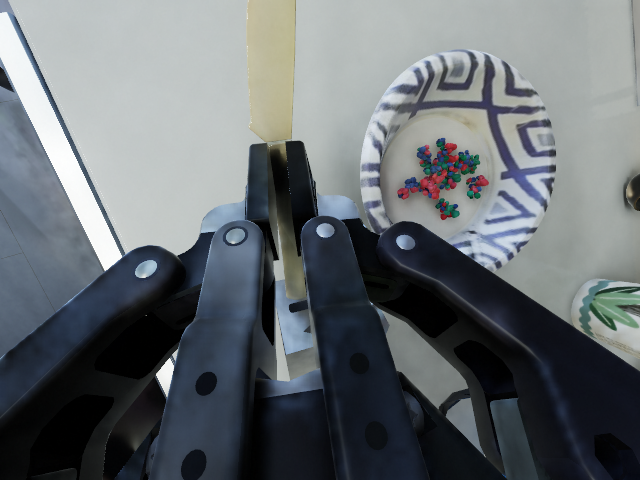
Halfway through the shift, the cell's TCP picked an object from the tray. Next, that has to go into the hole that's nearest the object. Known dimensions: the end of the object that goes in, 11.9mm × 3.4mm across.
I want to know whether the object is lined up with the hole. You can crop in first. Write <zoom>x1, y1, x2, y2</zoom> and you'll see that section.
<zoom>230, 250, 330, 350</zoom>
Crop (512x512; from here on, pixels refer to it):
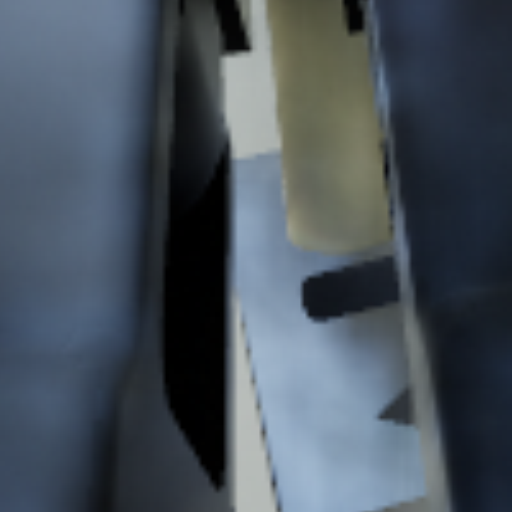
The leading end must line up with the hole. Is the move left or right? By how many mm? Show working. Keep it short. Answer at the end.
Leading end at (346, 248), hole at (367, 285)
Gap along the axis ≈ 3.2 mm
Pushed straight in, it lands at (348, 265)
Its miss has a component of 18.4 px left
Scale that way ≈ 9.21 px/mm
Offset = 18.4 / 9.21 = 2.0 mm
So: 2.0 mm right
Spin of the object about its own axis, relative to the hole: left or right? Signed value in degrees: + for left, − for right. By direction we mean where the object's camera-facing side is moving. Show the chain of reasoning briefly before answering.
Across its leading end, its midline runs from (300, 252) to (393, 244)
Matched to the hole, that would run from (301, 259) to (391, 238)
So it's rolled about 11° left
So: 11
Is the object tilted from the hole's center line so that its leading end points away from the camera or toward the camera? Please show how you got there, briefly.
If it were straight, the object would be seen about 35° from end-on
It's seen about 44° from end-on
Its tail end leans 44 - 35 = 9° away from the camera, so its leading end points toward the camera
So: toward
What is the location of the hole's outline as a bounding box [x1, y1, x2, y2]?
[300, 250, 434, 321]
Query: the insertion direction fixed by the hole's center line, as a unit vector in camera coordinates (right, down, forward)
[-0.02, 0.74, 0.67]
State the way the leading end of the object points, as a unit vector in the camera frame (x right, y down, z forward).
[0.02, 0.84, 0.55]
